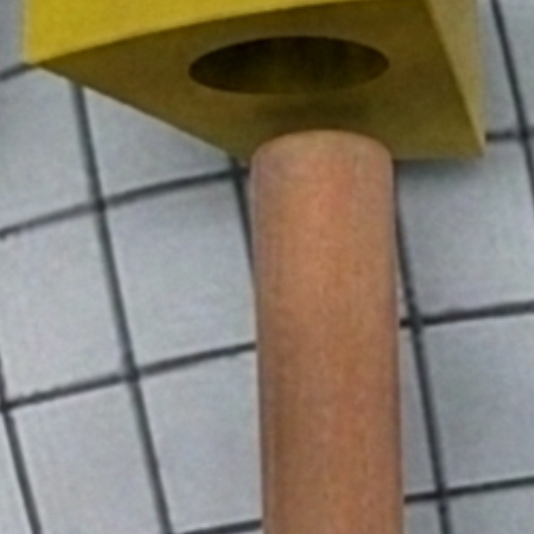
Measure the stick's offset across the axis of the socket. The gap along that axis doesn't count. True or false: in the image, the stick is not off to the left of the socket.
True

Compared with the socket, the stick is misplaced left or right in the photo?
Right

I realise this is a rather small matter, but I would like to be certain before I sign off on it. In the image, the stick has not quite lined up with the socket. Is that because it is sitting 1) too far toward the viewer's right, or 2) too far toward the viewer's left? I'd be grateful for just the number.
1

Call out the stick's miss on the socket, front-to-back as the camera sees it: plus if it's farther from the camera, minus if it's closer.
+27 mm

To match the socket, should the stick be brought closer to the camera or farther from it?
Closer

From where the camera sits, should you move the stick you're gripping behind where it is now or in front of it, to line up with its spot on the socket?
In front

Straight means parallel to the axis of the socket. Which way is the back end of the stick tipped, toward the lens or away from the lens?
Toward the lens

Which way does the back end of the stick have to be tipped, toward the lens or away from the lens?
Away from the lens

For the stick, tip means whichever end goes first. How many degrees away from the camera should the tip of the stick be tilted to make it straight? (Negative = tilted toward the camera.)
-8°
